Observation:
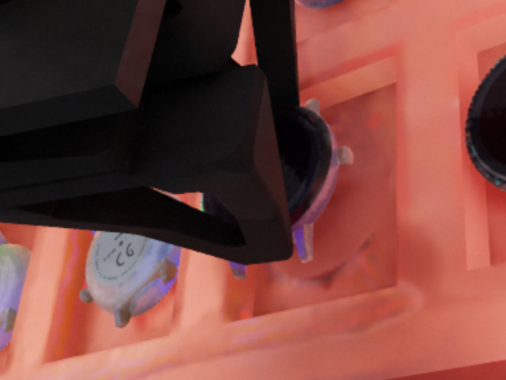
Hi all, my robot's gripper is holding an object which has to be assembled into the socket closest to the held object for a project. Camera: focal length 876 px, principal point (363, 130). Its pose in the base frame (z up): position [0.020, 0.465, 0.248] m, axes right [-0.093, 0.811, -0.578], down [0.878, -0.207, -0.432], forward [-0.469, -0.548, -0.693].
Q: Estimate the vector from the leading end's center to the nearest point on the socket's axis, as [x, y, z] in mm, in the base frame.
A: [-0.7, 6.9, 0.0]

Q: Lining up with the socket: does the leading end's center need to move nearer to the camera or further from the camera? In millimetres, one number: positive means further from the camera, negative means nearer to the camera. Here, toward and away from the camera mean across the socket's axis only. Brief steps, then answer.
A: Leading end at (284, 189), socket at (311, 187)
Gap along the axis ≈ 3.2 mm
Pushed straight in, it lands at (291, 194)
Its miss has a component of 13.5 px further from the camera
Scale that way ≈ 2.48 px/mm
Offset = 13.5 / 2.48 = 5.4 mm
Answer: -5.4

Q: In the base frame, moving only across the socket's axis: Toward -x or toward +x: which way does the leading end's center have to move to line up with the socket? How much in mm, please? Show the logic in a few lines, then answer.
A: Move toward the bottom of the picture ≈ -4.4 mm, along [0.84, -0.54, 0.00]
Move further from the camera ≈ -5.4 mm, along [-0.54, -0.84, 0.00]
x: -4.4 × 0.84 + -5.4 × -0.54 = -0.8 mm
Answer: -x, 0.8 mm

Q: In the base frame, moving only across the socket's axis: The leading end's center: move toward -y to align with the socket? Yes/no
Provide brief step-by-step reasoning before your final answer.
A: Move toward the bottom of the picture ≈ -4.4 mm, along [0.84, -0.54, 0.00]
Move further from the camera ≈ -5.4 mm, along [-0.54, -0.84, 0.00]
y: -4.4 × -0.54 + -5.4 × -0.84 = 6.9 mm
Answer: No

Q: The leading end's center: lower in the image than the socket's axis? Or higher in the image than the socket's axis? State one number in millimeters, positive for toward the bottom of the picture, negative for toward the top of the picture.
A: 4.4

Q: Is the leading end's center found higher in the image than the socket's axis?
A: No

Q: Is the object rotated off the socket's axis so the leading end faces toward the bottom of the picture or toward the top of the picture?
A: Down

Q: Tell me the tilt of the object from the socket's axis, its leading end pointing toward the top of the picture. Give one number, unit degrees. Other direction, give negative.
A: -5

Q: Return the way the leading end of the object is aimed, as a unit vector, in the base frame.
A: [0.07, -0.06, -1.00]

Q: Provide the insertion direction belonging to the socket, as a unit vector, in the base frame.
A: [0.00, 0.00, -1.00]

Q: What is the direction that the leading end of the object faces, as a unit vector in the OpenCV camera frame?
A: [0.52, 0.50, 0.69]

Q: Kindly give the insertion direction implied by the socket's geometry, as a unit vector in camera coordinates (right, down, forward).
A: [0.58, 0.43, 0.69]
